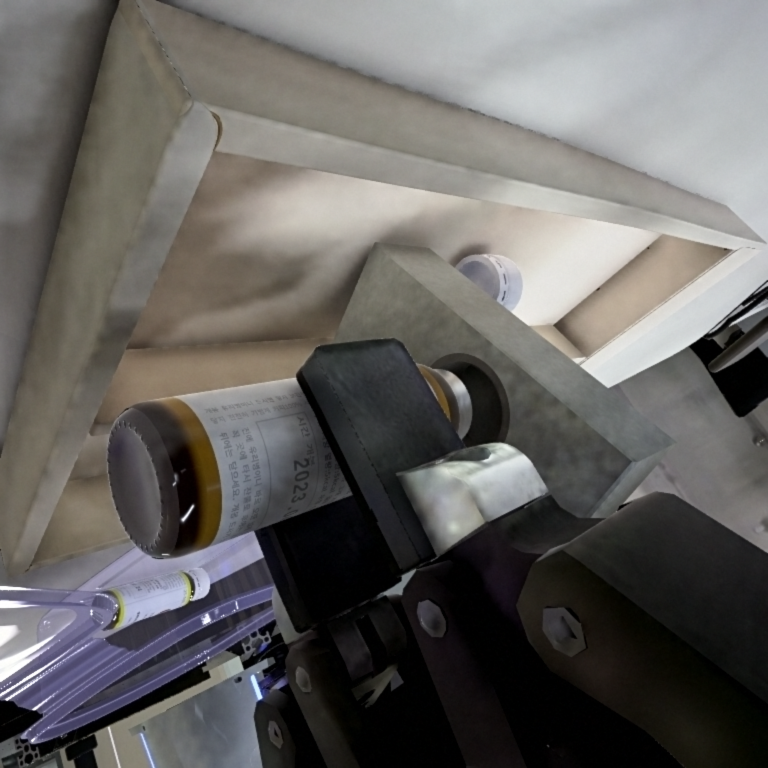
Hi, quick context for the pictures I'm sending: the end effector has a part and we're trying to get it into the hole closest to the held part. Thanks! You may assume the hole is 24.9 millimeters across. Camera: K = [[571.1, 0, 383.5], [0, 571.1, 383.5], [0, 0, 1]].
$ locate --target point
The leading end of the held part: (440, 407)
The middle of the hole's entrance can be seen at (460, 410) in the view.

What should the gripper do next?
Shift the part 2 mm down in the image and 5 mm farther from the camera. Then slide it straight in.
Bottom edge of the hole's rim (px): (470, 458)
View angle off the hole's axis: 38 degrees
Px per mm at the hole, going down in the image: 4.0
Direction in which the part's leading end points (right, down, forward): [0.70, -0.13, 0.70]
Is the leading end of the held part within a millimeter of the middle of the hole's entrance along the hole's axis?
No
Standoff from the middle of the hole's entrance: 13 mm
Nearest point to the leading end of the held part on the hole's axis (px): (427, 417)
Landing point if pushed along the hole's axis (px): (473, 400)
